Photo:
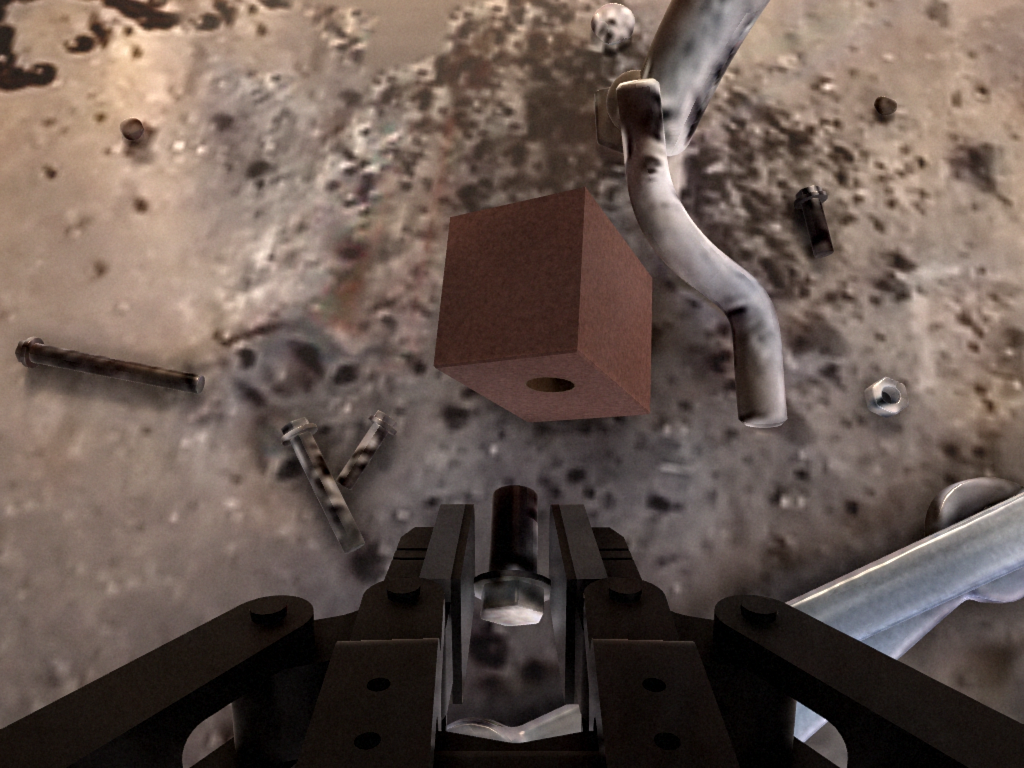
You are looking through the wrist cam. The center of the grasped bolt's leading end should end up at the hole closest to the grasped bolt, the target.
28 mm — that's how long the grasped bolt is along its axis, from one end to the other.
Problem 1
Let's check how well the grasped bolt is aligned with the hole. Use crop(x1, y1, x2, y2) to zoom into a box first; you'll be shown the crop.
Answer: crop(300, 320, 720, 740)
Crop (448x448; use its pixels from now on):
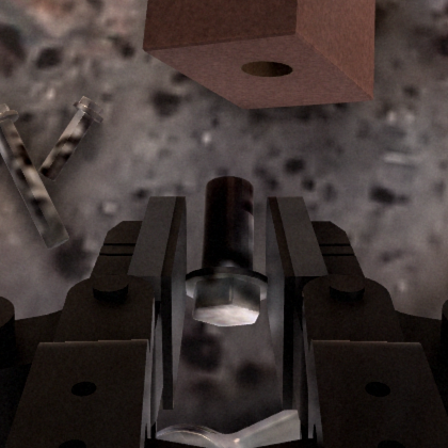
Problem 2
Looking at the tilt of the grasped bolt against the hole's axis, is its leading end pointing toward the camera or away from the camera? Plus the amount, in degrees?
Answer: 18° away
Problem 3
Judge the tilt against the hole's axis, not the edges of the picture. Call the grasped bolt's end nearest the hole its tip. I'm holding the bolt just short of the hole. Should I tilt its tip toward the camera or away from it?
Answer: Toward the camera.
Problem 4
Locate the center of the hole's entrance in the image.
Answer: (266, 69)
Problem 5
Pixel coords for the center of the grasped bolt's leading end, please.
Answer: (229, 186)
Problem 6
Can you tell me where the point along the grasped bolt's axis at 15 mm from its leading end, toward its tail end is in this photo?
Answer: (226, 253)
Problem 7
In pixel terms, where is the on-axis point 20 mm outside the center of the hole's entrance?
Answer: (261, 156)
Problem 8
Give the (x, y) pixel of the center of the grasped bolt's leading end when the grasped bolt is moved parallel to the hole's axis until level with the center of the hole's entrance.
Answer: (238, 64)
